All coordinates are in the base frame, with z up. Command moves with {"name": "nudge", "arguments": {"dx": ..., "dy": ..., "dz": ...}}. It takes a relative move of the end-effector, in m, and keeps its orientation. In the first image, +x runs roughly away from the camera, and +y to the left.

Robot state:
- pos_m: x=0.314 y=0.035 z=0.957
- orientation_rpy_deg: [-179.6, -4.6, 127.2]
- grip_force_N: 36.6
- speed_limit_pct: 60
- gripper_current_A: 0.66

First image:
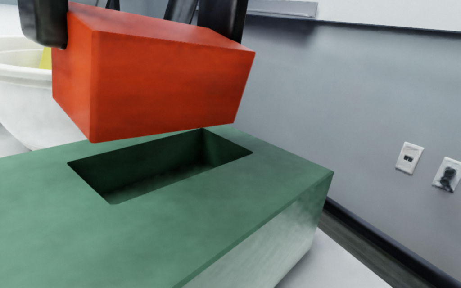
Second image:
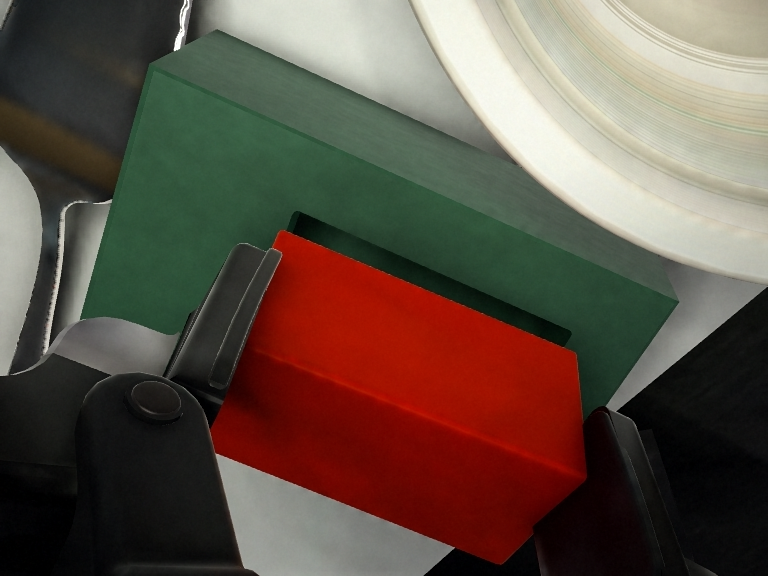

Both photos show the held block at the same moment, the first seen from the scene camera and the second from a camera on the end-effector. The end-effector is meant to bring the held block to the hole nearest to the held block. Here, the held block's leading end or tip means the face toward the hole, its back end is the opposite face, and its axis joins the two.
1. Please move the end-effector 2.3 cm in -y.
{"name": "nudge", "arguments": {"dx": 0.000, "dy": -0.023, "dz": 0.000}}
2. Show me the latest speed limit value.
60%
